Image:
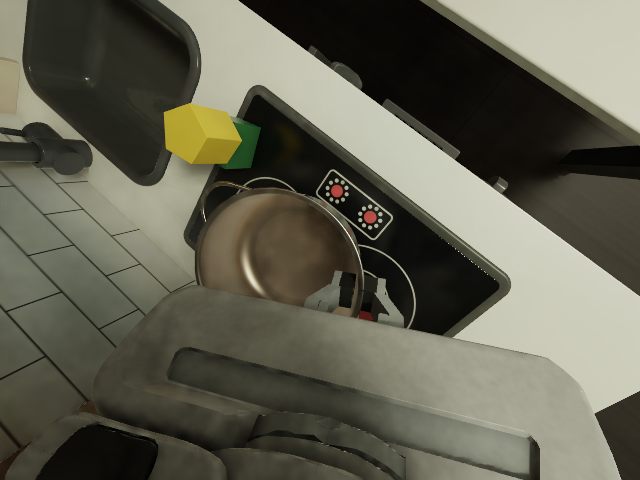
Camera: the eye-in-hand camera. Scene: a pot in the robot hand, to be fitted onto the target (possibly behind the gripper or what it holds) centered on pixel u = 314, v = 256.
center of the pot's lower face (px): [298, 256]
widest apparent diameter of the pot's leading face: 110 px
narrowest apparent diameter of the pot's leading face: 100 px
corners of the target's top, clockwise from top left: [255, 91], [503, 285], [365, 398], [187, 237]
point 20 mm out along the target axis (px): [306, 263]
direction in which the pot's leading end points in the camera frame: [0.24, -0.23, 0.94]
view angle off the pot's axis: 25.2°
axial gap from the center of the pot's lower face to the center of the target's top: 34 mm
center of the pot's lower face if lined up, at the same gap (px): [299, 269]
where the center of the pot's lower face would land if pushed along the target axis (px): [313, 245]
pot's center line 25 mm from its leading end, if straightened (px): [284, 266]

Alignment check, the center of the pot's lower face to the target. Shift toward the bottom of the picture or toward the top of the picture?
down

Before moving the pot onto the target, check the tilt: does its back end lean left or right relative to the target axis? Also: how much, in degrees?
6.9° right

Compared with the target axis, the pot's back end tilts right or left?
right
